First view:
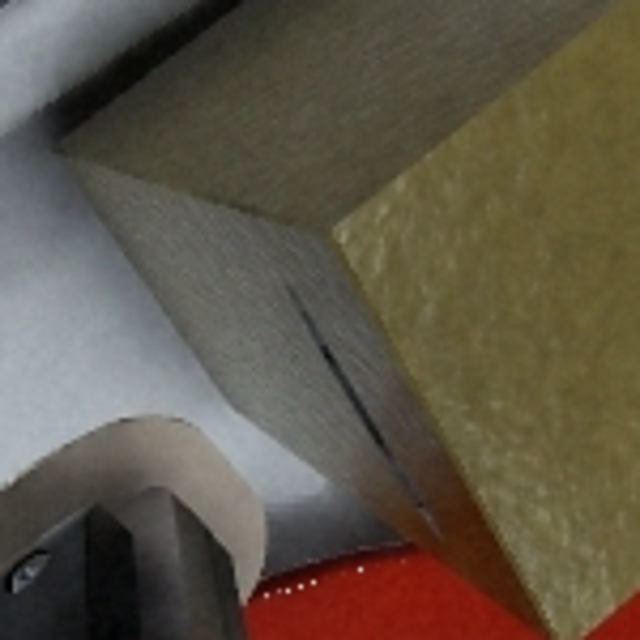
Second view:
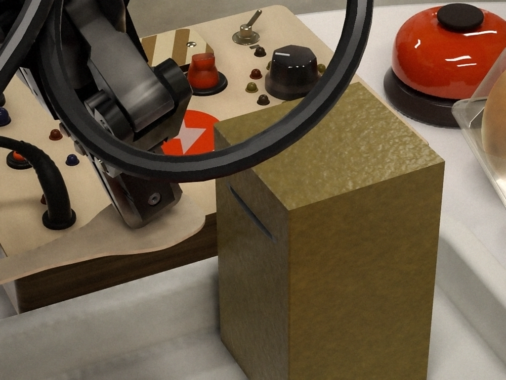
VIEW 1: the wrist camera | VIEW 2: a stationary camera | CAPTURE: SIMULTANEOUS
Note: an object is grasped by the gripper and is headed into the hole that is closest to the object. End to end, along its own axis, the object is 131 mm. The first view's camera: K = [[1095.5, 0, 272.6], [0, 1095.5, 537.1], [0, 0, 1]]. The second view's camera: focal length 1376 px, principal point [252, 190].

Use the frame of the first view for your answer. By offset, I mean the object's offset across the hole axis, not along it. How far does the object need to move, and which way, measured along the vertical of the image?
5.9 mm toward the bottom

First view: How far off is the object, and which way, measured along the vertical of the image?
5.9 mm toward the top

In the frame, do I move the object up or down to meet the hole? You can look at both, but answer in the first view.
down

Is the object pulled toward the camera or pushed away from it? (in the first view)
pulled

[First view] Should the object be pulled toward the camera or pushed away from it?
pushed

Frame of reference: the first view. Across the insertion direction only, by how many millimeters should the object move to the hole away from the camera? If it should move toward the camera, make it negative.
+7.2 mm

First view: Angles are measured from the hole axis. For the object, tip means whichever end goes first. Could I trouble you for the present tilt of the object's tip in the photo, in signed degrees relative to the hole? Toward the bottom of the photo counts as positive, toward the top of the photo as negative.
-4°

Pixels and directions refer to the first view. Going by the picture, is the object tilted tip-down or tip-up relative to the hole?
tip-up
